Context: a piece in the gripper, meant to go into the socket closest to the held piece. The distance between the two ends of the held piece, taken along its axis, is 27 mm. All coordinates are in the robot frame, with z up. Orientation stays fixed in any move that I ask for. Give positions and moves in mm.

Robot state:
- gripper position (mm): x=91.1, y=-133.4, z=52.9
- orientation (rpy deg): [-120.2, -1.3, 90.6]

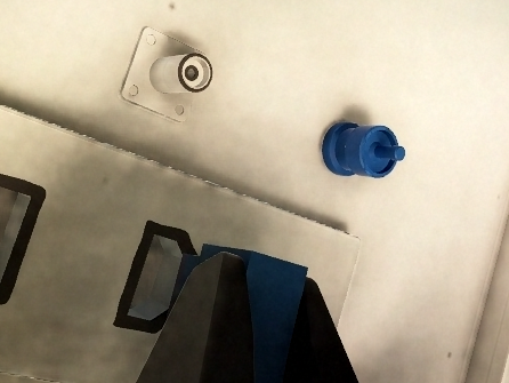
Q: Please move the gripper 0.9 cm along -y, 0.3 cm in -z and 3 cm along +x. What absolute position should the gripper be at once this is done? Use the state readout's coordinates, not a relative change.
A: x=121.1, y=-142.4, z=49.9
